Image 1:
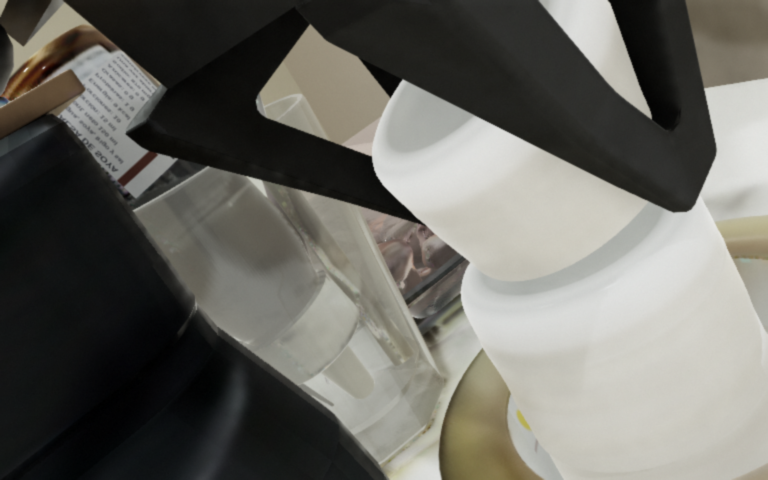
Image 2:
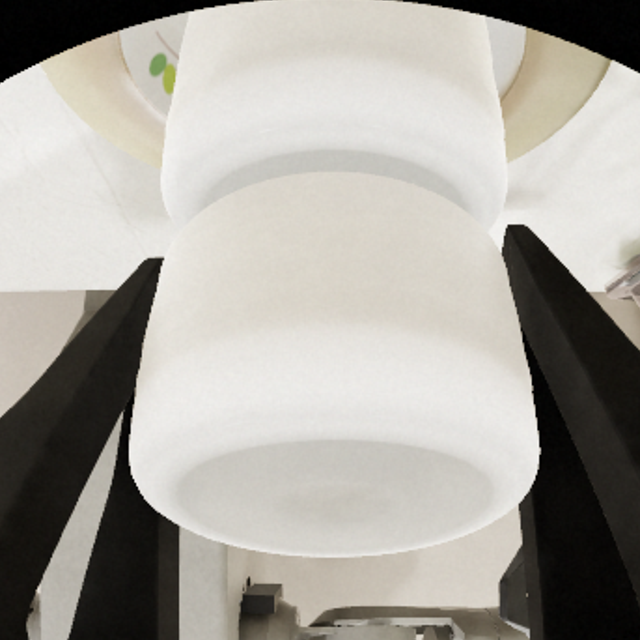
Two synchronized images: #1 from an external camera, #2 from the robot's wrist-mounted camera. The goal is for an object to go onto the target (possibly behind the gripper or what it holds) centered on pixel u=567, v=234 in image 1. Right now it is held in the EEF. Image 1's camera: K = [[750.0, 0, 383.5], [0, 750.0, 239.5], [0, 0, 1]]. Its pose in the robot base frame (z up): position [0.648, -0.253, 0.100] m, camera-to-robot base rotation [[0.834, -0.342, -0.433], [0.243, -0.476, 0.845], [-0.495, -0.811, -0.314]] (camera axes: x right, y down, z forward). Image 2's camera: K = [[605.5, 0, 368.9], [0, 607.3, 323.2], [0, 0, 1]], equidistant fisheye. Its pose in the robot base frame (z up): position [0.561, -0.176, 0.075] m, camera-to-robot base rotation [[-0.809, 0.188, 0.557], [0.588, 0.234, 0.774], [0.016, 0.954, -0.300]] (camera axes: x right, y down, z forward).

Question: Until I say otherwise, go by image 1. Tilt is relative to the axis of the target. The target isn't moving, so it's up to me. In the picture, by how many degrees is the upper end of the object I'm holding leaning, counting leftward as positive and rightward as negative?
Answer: 16°
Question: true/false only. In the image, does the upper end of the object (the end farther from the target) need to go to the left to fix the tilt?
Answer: false
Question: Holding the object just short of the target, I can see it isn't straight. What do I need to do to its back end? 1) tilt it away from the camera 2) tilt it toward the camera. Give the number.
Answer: 1
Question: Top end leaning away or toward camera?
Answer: toward
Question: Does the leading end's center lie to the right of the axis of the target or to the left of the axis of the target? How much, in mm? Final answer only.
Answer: 5.3 mm right
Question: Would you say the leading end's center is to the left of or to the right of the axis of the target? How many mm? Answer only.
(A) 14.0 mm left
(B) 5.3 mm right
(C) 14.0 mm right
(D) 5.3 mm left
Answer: B
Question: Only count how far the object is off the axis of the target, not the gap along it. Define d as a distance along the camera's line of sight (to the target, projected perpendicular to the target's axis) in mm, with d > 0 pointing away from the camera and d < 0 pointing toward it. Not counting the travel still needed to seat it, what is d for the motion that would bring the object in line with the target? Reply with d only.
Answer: -4.2
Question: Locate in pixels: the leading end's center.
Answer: (565, 170)
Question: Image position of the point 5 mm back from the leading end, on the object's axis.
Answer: (550, 155)
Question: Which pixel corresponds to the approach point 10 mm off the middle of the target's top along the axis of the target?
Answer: (546, 194)
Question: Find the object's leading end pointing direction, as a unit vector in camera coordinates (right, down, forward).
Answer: [0.71, 0.57, 0.42]
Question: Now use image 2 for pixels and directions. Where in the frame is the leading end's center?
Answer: (333, 309)
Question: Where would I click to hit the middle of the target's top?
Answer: (333, 224)
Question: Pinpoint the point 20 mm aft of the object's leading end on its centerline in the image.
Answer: (334, 426)
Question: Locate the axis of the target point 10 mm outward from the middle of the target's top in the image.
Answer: (333, 287)
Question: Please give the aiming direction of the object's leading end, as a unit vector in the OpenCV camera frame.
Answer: [-0.04, -0.80, 0.60]
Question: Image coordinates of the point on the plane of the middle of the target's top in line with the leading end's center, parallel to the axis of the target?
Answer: (334, 243)
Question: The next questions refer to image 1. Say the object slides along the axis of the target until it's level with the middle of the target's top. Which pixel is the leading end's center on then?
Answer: (587, 215)
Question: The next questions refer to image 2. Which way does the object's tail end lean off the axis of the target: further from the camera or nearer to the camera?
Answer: Nearer
